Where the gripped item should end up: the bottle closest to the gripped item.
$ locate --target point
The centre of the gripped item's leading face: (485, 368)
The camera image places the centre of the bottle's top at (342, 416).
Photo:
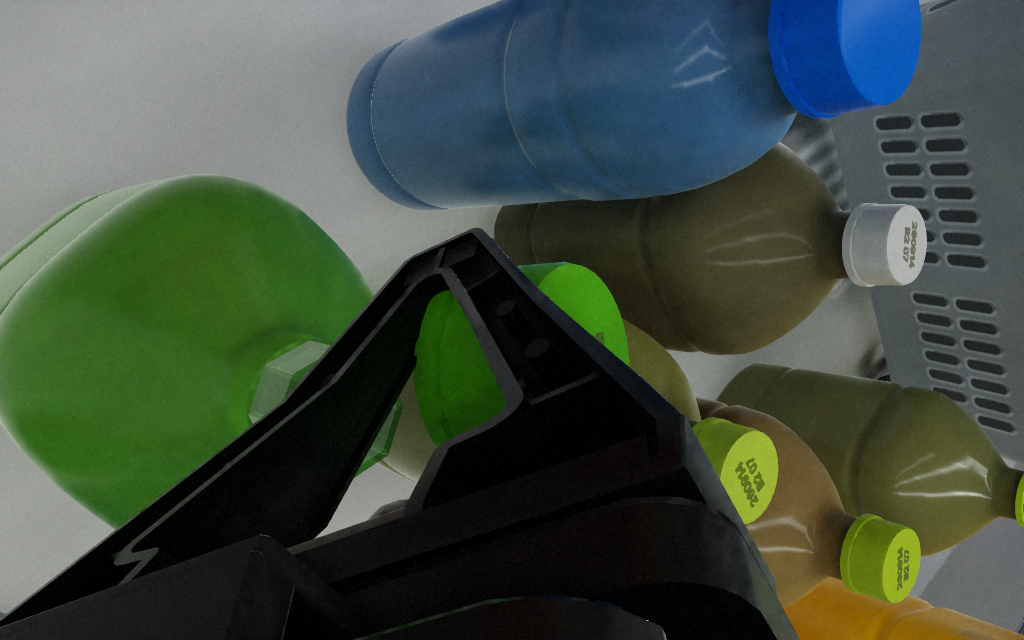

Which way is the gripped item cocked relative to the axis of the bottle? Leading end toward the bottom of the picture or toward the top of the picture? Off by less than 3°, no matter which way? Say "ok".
Down
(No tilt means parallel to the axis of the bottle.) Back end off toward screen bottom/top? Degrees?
Toward screen top, 12°
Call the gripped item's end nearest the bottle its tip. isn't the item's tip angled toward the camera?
yes
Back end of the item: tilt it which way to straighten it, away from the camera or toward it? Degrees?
Toward the camera, 13°
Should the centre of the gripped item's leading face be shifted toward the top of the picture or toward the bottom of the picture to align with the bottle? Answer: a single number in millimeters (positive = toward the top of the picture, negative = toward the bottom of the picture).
-14.8
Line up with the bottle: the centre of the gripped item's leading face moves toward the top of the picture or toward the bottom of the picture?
Down
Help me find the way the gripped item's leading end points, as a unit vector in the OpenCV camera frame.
[-0.80, 0.06, 0.60]
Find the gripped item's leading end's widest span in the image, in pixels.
207
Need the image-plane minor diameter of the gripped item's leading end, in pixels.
130
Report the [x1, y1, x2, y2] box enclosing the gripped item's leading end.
[413, 266, 544, 472]
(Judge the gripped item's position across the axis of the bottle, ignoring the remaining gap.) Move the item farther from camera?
No
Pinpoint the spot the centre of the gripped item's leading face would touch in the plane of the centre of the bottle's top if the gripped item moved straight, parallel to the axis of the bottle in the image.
(382, 346)
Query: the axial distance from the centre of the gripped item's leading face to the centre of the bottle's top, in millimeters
34.4
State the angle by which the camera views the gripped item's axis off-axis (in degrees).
51
